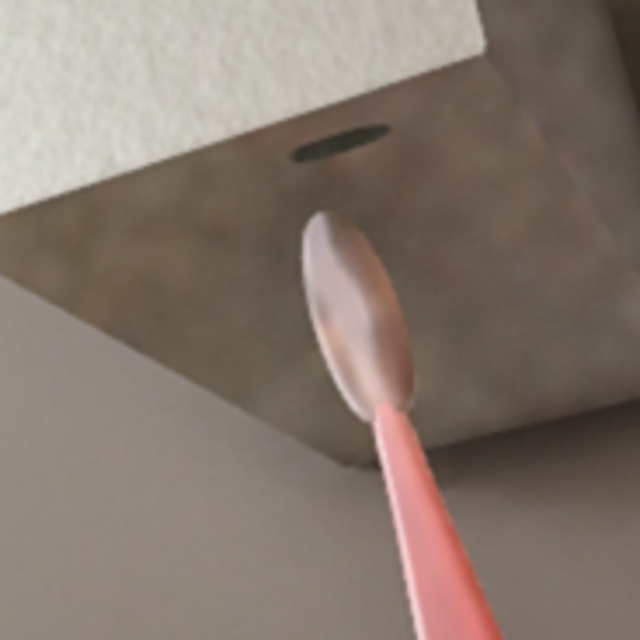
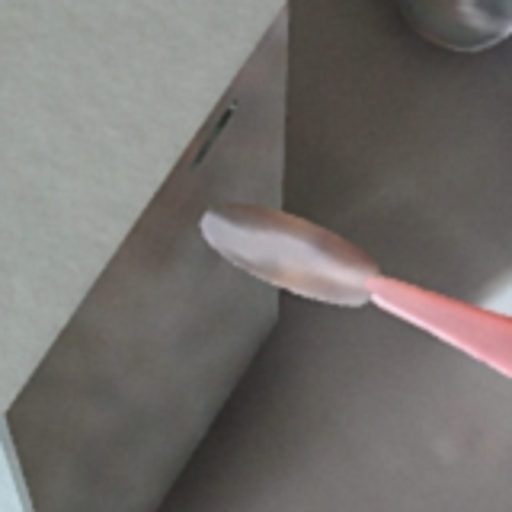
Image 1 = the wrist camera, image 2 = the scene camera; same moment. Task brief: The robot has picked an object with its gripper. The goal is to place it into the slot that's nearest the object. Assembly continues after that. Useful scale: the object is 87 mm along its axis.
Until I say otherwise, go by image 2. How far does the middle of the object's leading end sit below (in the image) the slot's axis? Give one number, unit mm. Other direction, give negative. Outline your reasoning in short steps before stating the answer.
Leading end at (204, 216), slot at (213, 136)
Gap along the axis ≈ 1.8 mm
Pushed straight in, it lands at (187, 207)
Its miss has a component of 74.7 px toward the bottom of the picture
Scale that way ≈ 11.49 px/mm
Offset = 74.7 / 11.49 = 6.5 mm
=> 6.5

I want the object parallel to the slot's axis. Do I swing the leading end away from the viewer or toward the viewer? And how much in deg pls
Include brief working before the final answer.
If it were straight, the object would be seen about 78° from end-on
It's seen about 82° from end-on
Its rear end leans 82 - 78 = 4° away from the viewer, so its leading end points toward the viewer
=> 4° away

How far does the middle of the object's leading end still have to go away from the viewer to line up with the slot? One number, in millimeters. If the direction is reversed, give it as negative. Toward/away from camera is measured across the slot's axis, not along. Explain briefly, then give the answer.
Image 2: leading end at (204, 216), slot at (213, 136)
Image 1: leading end at (322, 216), slot at (339, 143)
Let g be the gap along the axis, d the offset away from image 2's camera, and s the offset downward in image 2
s ≈ 6.5 mm
In image 2 it looks 2.8 mm out along the axis: 0.98 g + 0.21 d = 2.8
In image 1 it looks -2.2 mm across the axis (right is positive): 0.57 d - 0.82 s = -2.2
Solving: g = 1.7 mm, d = 5.5 mm
=> -5.5
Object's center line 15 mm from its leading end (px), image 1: (382, 399)
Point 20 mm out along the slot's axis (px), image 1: (390, 412)
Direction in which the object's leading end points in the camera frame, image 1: [-0.22, -0.85, 0.49]
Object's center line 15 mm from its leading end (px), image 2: (360, 282)
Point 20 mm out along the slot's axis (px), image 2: (413, 247)
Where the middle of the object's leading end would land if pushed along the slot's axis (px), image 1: (319, 195)

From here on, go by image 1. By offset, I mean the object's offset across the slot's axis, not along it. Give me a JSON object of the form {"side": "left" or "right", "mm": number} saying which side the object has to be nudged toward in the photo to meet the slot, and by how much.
{"side": "right", "mm": 2.1}

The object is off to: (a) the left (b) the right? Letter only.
a
